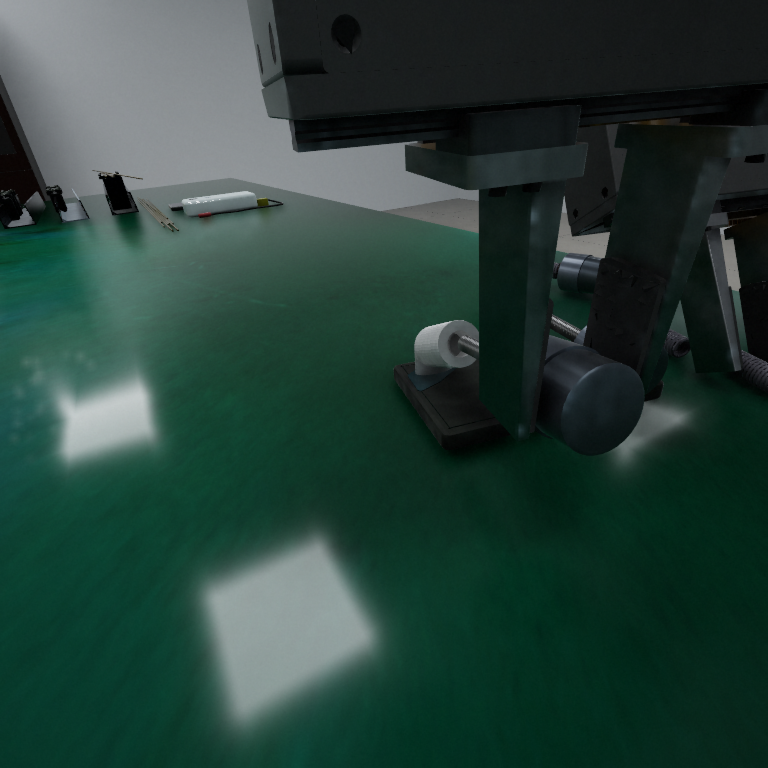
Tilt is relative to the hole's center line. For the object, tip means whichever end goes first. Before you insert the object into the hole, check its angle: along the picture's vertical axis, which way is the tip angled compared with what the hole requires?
Up
